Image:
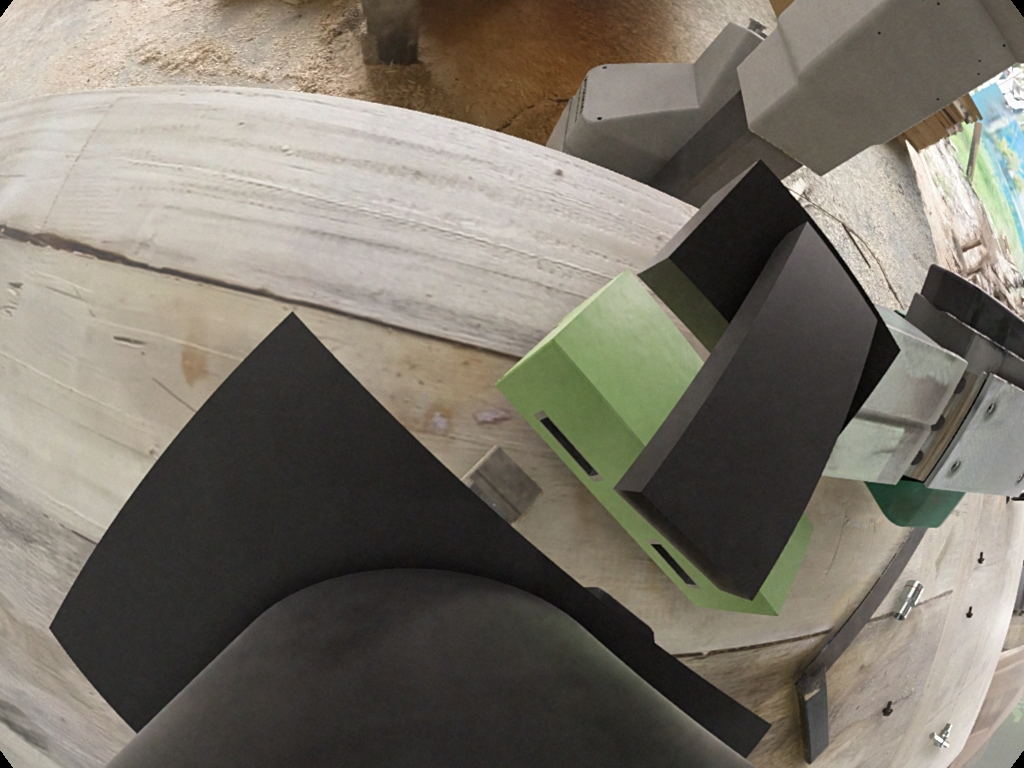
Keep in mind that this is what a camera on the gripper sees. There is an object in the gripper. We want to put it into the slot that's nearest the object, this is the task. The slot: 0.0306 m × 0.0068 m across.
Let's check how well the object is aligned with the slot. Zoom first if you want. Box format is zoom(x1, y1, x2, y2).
zoom(450, 380, 620, 550)
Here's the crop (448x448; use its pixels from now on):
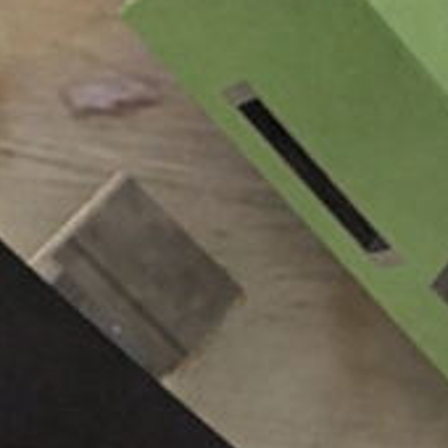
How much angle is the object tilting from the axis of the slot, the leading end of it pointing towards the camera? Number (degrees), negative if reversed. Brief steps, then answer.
Leading end at (184, 234)
10 mm back along its center line: (142, 280)
If it were straight, that would be at (140, 281)
The difference has a component of 1.4 px nearer to the camera
At about 2.09 px/mm, that's 1.4 / 2.09 = 0.7 mm
Its rear end leans asin(0.7 / 10) = 4° that way, so its leading end points further from the camera
So: -4
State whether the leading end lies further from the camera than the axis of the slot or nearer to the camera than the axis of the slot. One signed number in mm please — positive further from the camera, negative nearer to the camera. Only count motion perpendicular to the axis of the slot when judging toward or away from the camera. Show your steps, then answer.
Leading end at (184, 234), slot at (314, 178)
Gap along the axis ≈ 15.9 mm
Pushed straight in, it lands at (249, 163)
Its miss has a component of 32.1 px further from the camera
Scale that way ≈ 2.96 px/mm
Offset = 32.1 / 2.96 = 10.8 mm
So: 10.8
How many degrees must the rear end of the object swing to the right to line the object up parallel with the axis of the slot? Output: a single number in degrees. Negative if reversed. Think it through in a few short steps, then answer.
Leading end at (184, 234)
10 mm back along its center line: (142, 280)
If it were straight, that would be at (140, 281)
The difference has a component of 0.4 px to the right
At about 6.86 px/mm, that's 0.4 / 6.86 = 0.1 mm
Its rear end leans asin(0.1 / 10) = 1° that way, so its leading end points to the left
So: -1
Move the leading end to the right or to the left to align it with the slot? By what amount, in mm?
right, 8.9 mm
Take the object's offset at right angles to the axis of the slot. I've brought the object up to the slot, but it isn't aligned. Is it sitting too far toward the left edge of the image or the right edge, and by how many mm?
The left edge, 8.9 mm
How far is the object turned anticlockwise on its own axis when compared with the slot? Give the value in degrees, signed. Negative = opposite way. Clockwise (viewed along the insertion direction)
6
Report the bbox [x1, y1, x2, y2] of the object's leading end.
[117, 167, 251, 299]
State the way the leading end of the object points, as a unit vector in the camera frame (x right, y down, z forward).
[0.62, -0.58, 0.53]
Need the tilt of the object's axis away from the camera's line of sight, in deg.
65 degrees
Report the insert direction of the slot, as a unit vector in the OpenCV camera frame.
[0.64, -0.61, 0.47]
